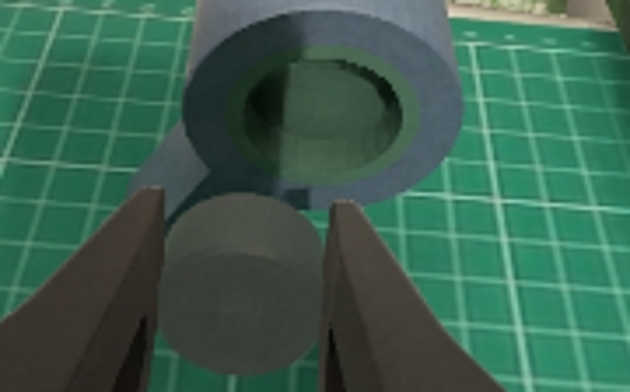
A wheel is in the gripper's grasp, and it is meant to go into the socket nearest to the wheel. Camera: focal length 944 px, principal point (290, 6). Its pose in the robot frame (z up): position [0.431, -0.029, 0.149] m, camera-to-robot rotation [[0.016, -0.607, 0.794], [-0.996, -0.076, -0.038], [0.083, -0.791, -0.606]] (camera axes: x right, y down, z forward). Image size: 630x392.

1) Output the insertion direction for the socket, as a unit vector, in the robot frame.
[1.00, 0.00, 0.00]
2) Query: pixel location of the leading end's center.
(245, 255)
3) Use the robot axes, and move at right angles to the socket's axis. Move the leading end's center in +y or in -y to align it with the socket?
-y
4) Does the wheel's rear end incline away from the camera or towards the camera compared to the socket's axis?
towards
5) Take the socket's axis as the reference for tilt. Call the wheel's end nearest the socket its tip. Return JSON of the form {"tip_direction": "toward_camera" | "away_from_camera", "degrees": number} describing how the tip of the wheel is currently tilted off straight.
{"tip_direction": "away_from_camera", "degrees": 11}
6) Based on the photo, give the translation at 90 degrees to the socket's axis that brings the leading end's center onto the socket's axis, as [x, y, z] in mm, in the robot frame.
[0.0, -10.1, 2.7]
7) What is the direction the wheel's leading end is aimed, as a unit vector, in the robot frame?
[0.98, -0.01, -0.20]
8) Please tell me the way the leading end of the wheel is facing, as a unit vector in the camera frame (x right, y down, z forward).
[0.01, -0.44, 0.90]
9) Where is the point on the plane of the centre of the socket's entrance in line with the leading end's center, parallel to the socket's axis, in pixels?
(253, 127)
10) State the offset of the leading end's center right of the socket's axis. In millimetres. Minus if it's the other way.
-10
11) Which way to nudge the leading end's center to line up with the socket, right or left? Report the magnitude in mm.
10 mm right
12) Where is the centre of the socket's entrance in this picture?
(322, 119)
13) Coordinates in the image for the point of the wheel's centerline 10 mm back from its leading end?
(240, 311)
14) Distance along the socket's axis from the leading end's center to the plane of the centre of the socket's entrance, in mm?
24 mm
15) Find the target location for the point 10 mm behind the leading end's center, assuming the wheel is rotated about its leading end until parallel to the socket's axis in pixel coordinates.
(240, 322)
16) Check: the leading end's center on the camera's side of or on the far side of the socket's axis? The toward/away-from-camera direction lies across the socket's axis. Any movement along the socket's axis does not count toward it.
far side
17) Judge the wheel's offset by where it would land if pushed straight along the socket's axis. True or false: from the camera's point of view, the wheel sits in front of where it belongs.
False
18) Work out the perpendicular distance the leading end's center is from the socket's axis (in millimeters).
10
